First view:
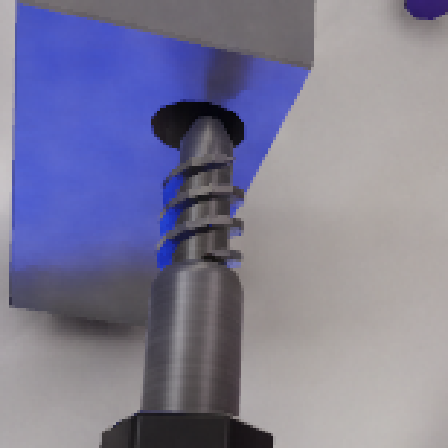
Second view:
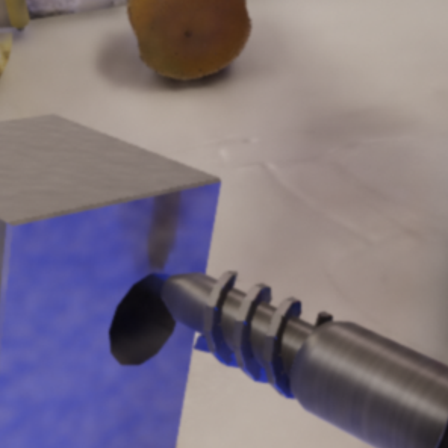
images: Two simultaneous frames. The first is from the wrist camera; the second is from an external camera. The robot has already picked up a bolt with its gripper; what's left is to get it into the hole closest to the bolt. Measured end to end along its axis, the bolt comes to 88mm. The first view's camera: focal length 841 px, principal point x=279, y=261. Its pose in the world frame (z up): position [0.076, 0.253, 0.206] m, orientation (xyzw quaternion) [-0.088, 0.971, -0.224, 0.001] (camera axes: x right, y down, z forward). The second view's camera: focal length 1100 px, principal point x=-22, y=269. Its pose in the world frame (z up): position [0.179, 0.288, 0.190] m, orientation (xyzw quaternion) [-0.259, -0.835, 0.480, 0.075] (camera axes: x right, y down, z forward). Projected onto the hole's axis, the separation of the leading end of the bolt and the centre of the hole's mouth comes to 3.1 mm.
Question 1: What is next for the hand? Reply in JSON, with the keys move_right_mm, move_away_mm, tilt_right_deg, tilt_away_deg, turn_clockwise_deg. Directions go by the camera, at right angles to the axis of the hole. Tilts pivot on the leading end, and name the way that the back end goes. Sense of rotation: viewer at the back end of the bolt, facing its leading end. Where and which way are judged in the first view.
{"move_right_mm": -1.5, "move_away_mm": 6.4, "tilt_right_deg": -1, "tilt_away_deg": -1, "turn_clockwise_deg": 0}
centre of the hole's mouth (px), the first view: x=198, y=129
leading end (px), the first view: x=208, y=123
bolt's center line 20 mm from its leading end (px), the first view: x=201, y=240
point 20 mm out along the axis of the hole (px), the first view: x=187, y=239
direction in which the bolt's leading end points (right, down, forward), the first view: [0.02, -0.91, 0.42]
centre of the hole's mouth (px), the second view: x=145, y=320
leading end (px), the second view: x=169, y=287
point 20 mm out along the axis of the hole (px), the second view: x=249, y=376
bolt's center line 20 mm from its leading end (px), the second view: x=281, y=342
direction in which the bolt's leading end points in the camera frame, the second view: [-0.63, -0.36, 0.69]
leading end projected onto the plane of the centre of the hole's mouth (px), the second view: x=154, y=279
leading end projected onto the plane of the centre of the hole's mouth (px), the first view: x=210, y=106
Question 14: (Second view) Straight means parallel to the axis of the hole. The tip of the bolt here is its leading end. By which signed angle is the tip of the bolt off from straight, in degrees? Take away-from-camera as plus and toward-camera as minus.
-2°
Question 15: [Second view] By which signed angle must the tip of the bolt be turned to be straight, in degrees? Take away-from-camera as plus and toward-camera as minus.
+2°
